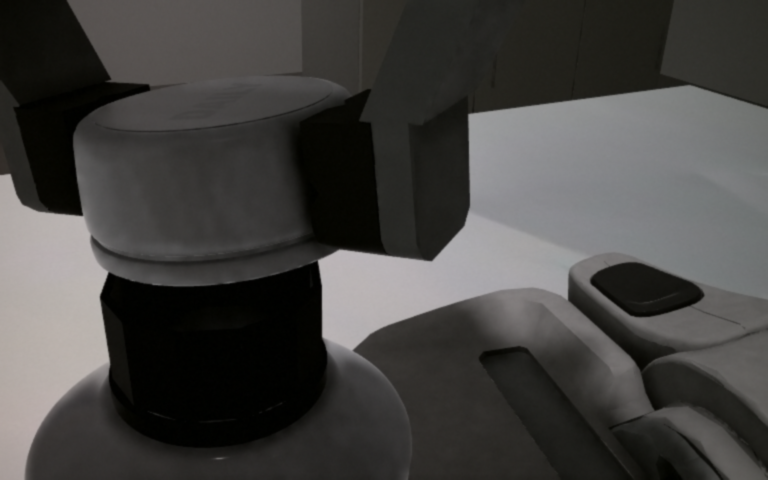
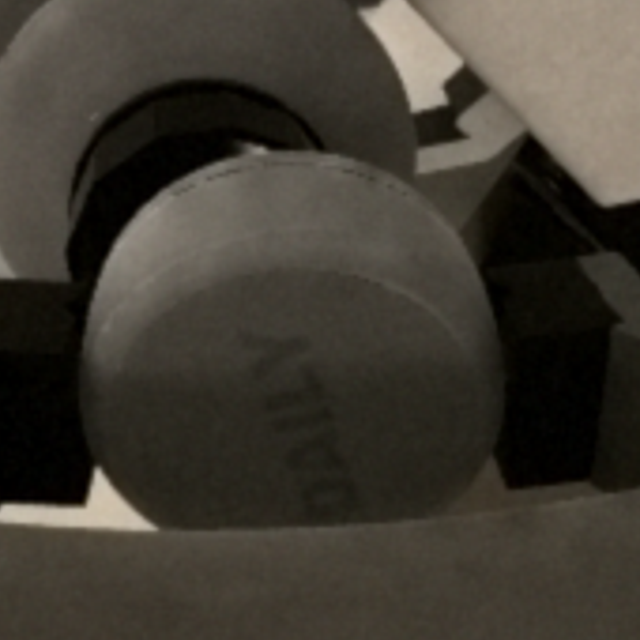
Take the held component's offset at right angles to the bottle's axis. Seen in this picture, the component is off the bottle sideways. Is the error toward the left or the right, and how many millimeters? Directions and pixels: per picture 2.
Toward the right, 6.1 mm
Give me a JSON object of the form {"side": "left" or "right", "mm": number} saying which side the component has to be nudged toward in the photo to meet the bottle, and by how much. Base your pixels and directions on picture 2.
{"side": "left", "mm": 6.1}
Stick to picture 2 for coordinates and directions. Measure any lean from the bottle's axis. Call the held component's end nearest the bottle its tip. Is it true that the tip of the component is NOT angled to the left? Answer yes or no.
yes
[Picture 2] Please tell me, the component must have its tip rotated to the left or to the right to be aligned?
To the left.
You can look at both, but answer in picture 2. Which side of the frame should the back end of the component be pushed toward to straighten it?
Right
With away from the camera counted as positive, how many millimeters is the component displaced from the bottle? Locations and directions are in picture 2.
3.2 mm
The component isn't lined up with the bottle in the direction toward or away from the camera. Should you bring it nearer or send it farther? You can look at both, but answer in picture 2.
Nearer
